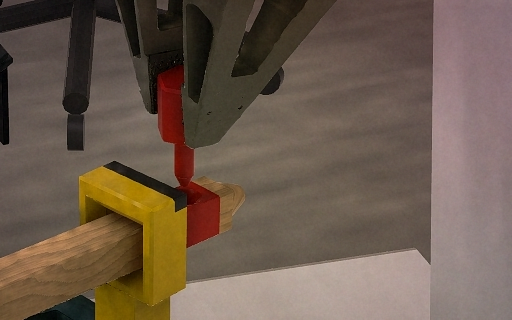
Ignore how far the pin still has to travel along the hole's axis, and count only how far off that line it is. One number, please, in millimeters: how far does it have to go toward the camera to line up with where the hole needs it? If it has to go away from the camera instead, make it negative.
-2.8 mm

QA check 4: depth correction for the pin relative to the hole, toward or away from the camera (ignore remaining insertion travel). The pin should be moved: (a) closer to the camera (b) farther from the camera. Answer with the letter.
b

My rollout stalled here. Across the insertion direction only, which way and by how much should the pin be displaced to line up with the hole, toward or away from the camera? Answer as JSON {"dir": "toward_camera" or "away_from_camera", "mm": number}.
{"dir": "away_from_camera", "mm": 2.8}

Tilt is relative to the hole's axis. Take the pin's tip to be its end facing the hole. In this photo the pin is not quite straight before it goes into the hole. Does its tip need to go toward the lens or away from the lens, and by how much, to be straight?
Toward the lens, 8°

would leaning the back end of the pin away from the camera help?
yes
